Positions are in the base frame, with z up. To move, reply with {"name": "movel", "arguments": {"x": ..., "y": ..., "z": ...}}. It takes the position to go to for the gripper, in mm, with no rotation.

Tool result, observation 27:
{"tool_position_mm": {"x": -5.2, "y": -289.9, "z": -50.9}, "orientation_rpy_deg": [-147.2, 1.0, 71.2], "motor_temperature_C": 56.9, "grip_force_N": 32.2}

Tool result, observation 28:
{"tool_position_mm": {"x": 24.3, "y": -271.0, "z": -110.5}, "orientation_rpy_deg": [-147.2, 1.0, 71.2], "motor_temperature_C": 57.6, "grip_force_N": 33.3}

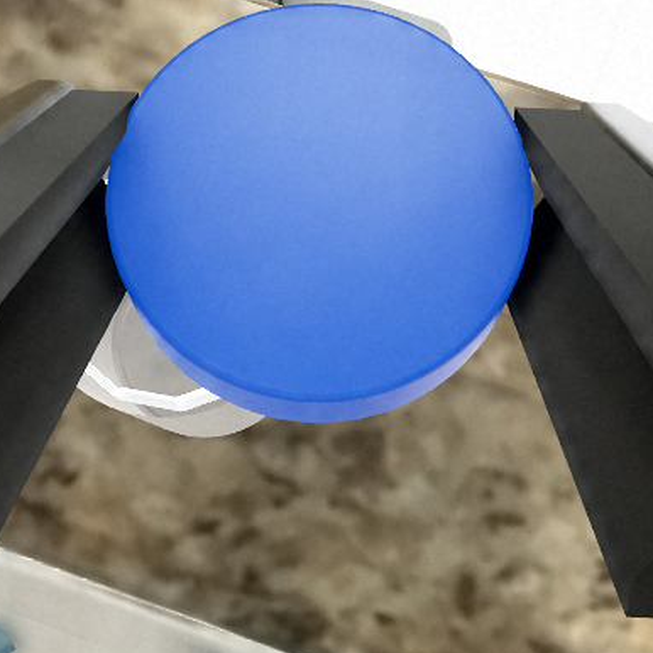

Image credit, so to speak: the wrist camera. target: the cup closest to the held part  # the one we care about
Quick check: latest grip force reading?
33.3 N

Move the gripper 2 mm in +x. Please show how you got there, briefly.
Now at {"x": 24.3, "y": -271.0, "z": -110.5}
Move by {"x": 2.0, "y": 0.0, "z": 0.0}
x: 24.3 + 2.0 = 26.3
y: -271.0 + 0.0 = -271.0
z: -110.5 + 0.0 = -110.5
So: {"name": "movel", "arguments": {"x": 26.3, "y": -271.0, "z": -110.5}}
